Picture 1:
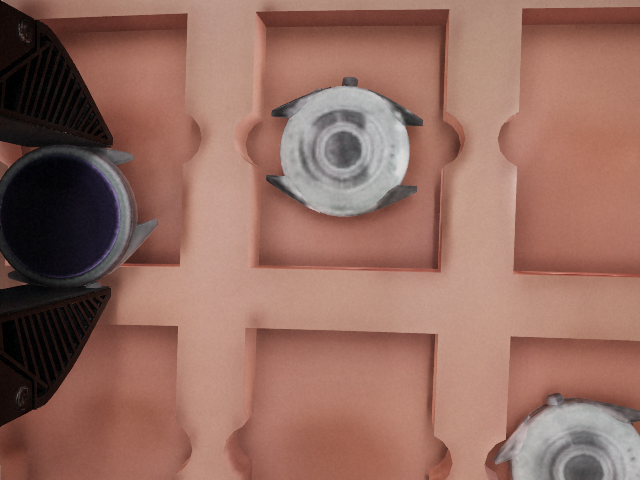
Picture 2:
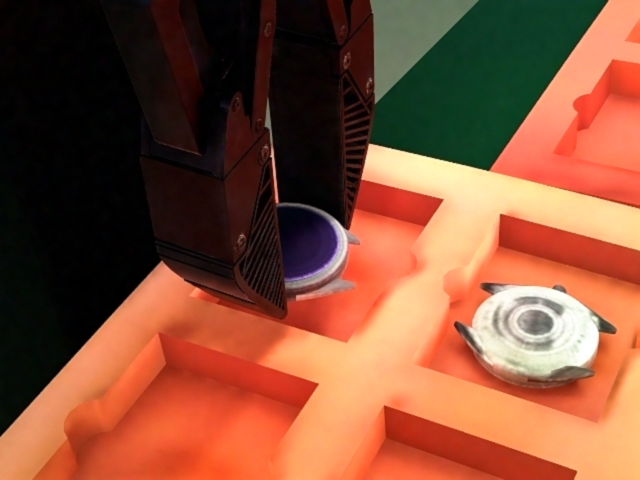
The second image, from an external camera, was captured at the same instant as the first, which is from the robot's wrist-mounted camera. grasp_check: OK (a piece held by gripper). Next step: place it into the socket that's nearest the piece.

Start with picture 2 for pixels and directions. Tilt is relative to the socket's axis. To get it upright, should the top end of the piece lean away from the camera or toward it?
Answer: away

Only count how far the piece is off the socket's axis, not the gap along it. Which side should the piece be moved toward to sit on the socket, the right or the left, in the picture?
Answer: right

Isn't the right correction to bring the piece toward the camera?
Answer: No

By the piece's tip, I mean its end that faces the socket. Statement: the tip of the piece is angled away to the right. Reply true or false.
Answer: false

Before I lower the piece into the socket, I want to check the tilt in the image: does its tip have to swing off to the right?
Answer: Yes
